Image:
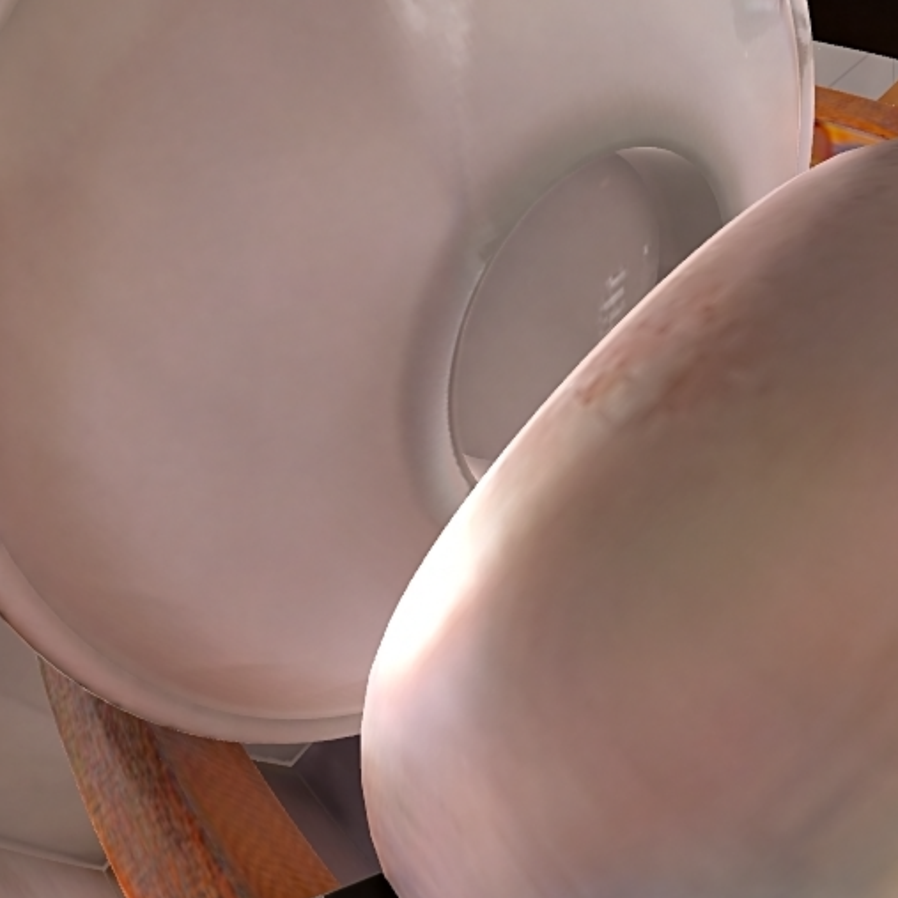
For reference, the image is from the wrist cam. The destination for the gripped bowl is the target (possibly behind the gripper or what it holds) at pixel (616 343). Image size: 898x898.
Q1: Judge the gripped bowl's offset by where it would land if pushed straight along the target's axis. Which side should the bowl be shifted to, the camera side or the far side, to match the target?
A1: The far side, 32.3 mm.

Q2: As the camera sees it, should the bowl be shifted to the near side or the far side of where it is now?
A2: the far side

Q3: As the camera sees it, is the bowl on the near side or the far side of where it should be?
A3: the near side

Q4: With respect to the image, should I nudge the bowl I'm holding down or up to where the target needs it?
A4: up

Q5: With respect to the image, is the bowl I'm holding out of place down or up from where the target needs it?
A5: down

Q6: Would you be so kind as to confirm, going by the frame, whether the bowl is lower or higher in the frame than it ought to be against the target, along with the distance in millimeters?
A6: Lower, 19.8 mm

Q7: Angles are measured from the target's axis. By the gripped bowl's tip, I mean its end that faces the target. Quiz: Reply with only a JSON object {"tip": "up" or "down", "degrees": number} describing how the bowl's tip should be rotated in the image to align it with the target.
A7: {"tip": "down", "degrees": 13}

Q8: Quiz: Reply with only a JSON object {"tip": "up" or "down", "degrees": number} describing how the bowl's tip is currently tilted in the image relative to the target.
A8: {"tip": "up", "degrees": 13}

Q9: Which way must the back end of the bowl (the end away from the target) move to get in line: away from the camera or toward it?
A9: Toward it

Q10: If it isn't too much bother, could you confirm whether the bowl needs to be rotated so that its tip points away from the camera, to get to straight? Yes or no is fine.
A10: Yes
